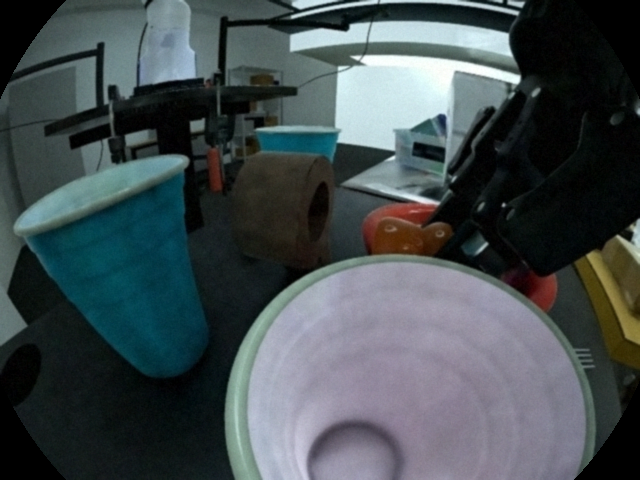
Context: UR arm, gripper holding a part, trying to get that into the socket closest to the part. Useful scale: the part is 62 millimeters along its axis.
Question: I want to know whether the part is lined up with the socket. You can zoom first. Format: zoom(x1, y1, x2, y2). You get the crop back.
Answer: zoom(230, 80, 490, 340)
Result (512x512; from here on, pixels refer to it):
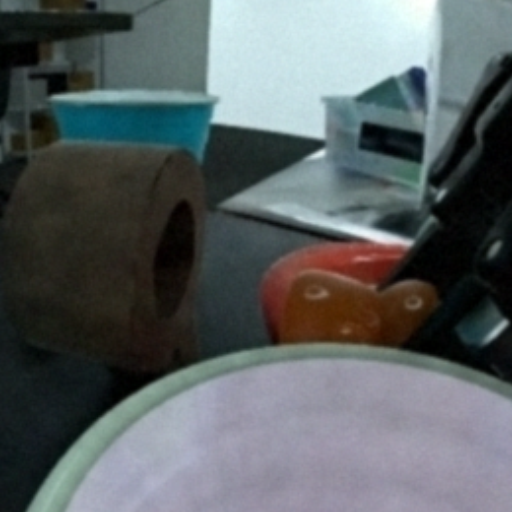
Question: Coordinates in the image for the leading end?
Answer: [282, 336]
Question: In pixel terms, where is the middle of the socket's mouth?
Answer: [176, 261]
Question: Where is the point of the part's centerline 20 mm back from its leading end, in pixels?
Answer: [355, 342]
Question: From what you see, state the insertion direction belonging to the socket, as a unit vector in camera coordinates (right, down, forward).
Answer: [-0.95, -0.18, 0.25]
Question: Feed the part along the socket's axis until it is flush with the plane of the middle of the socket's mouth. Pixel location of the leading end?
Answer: [162, 313]
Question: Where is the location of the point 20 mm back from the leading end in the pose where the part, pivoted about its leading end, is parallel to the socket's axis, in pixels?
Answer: [353, 349]
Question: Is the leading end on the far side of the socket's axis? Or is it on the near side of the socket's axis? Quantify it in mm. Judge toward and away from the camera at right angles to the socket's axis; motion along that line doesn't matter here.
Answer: 5.7 mm to the near side
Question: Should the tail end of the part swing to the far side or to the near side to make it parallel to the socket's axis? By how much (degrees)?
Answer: 4.2° to the far side
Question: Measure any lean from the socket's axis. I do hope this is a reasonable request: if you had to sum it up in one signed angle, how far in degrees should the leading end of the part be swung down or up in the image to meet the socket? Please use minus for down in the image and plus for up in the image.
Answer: +6.0°
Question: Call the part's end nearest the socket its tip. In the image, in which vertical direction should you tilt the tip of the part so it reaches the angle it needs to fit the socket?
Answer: Up
